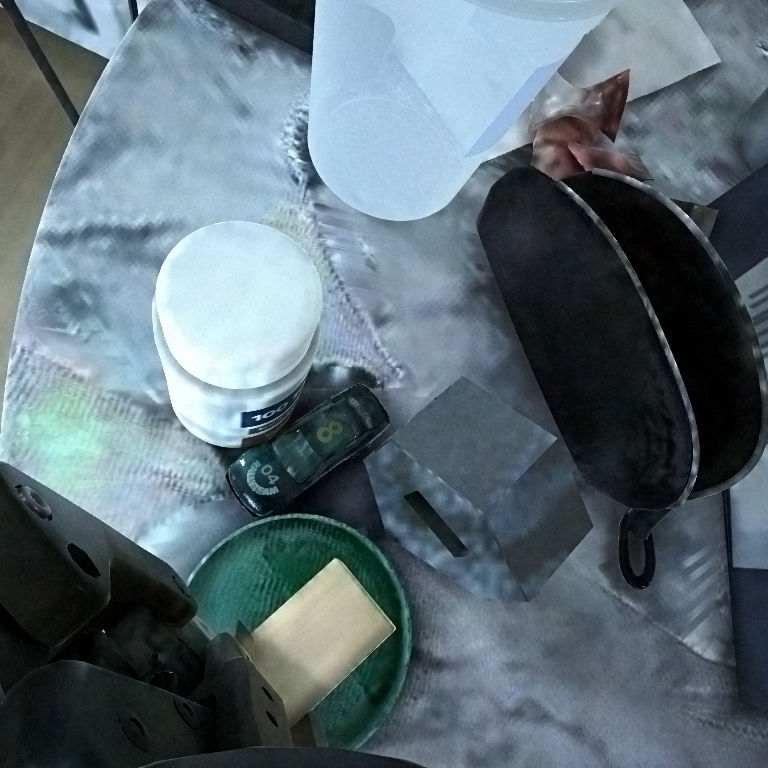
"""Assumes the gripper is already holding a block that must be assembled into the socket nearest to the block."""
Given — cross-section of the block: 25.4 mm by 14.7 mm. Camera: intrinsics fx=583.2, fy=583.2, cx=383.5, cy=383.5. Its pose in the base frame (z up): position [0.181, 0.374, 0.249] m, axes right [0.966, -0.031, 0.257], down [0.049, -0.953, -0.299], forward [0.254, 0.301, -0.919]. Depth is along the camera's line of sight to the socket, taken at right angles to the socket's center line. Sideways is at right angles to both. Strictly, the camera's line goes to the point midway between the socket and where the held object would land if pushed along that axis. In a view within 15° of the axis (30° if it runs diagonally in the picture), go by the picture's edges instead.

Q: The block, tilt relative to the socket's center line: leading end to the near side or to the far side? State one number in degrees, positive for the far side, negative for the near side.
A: -11
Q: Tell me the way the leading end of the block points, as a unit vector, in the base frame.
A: [0.75, 0.64, 0.19]
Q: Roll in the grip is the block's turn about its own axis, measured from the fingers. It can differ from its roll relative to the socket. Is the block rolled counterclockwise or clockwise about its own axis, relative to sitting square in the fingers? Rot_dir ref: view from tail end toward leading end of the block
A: Counterclockwise
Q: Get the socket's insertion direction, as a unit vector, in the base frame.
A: [0.76, 0.65, 0.00]
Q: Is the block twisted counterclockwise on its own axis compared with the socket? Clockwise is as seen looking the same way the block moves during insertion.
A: Yes
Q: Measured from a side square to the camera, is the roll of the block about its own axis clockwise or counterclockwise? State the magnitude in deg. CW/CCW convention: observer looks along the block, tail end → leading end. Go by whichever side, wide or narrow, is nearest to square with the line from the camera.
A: 5° counterclockwise
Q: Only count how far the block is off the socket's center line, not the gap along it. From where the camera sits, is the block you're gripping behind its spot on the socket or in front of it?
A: In front
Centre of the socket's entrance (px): (436, 525)
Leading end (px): (366, 593)
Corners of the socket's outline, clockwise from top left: (403, 496), (417, 490), (473, 556), (454, 557)
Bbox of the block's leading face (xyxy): [335, 556, 397, 629]
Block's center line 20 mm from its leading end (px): (313, 642)
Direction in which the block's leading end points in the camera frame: [0.75, -0.63, 0.20]
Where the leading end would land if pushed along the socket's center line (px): (443, 517)
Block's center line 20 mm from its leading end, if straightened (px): (314, 645)
